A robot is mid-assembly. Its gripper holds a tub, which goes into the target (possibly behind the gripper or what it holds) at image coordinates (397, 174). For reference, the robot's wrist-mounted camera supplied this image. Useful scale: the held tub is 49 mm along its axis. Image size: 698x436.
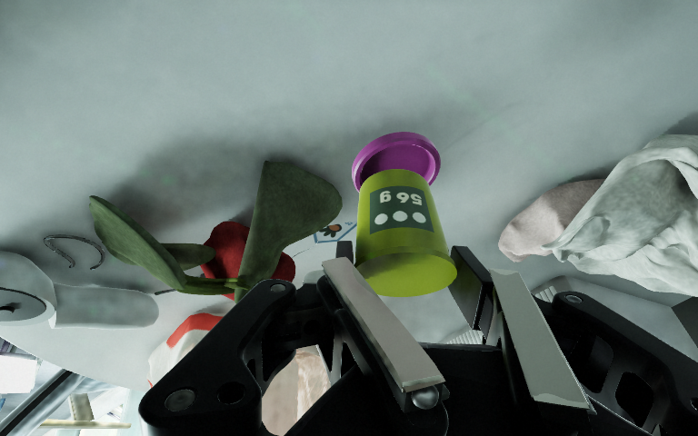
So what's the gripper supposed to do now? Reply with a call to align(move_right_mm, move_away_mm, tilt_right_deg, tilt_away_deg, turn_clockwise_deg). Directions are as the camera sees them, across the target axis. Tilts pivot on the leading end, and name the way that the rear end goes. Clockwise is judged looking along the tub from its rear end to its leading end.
align(4.4, 3.9, 10, -2, 0)

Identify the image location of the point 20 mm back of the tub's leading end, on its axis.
[396, 223]

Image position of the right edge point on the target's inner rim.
[434, 162]

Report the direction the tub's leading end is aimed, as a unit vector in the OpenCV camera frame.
[0.02, -0.83, 0.56]

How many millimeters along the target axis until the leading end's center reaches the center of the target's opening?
14.6 mm

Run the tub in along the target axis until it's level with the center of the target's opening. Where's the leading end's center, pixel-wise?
[388, 172]

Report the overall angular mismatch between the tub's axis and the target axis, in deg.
10.2
